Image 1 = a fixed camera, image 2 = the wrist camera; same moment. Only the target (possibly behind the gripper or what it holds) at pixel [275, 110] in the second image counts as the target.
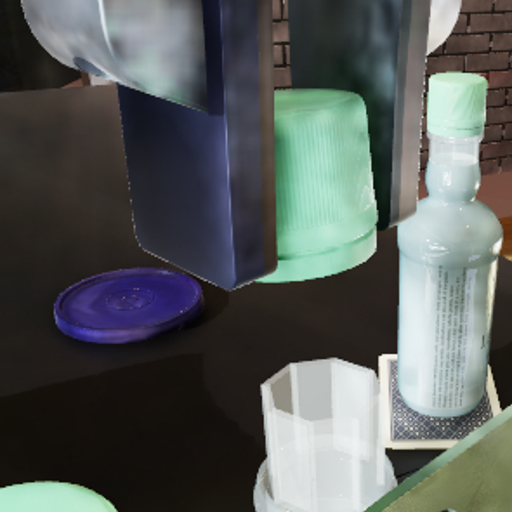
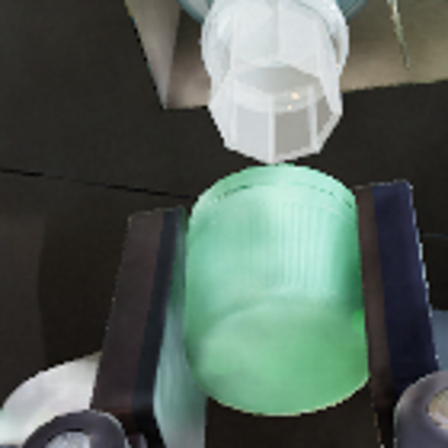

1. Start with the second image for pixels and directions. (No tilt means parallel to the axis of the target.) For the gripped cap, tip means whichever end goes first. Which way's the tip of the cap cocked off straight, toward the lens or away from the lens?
Toward
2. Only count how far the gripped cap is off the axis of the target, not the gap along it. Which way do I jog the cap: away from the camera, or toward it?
toward
